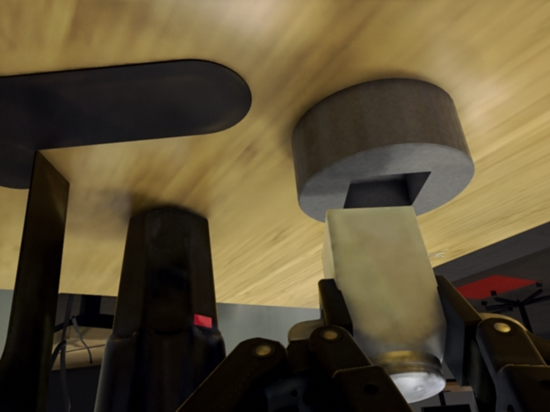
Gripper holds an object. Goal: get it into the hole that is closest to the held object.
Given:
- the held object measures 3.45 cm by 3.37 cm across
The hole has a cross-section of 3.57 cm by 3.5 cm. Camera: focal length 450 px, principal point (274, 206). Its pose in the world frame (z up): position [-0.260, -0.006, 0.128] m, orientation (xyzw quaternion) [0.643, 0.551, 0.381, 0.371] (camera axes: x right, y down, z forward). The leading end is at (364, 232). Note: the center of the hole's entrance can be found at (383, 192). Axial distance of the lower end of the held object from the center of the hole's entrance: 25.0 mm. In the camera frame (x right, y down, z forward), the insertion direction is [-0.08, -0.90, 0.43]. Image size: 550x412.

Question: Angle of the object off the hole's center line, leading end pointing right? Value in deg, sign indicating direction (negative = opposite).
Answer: -2

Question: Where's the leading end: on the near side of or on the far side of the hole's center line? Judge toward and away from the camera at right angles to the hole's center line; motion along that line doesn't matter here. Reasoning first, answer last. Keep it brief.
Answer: Leading end at (364, 232), hole at (383, 192)
Gap along the axis ≈ 25.0 mm
Pushed straight in, it lands at (354, 181)
Its miss has a component of 17.0 px to the near side
Scale that way ≈ 0.96 px/mm
Offset = 17.0 / 0.96 = 17.7 mm
Answer: near side

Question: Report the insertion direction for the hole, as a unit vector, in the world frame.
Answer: [0.00, 0.00, -1.00]

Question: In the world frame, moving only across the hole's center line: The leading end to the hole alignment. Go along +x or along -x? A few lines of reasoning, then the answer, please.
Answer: Move right ≈ 11.8 mm, along [-0.17, 0.99, 0.00]
Move to the far side ≈ 17.6 mm, along [0.99, 0.17, 0.00]
x: 11.8 × -0.17 + 17.6 × 0.99 = 15.4 mm
Answer: +x

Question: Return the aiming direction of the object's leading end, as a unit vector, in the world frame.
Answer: [0.26, 0.02, -0.97]

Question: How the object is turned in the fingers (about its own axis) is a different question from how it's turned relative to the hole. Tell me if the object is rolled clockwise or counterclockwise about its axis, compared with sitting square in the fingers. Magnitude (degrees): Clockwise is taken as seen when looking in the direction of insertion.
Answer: 2° clockwise

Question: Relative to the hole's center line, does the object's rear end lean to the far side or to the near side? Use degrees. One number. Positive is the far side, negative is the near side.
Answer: -15

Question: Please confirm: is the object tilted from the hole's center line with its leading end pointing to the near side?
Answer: no

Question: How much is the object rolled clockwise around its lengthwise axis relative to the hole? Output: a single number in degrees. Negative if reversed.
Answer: 1

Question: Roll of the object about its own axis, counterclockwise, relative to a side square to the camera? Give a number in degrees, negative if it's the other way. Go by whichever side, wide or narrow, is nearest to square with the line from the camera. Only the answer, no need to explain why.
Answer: -14
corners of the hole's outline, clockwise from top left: (351, 177), (431, 171), (411, 205), (342, 211)
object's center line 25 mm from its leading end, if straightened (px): (374, 290)
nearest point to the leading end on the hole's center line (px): (394, 241)
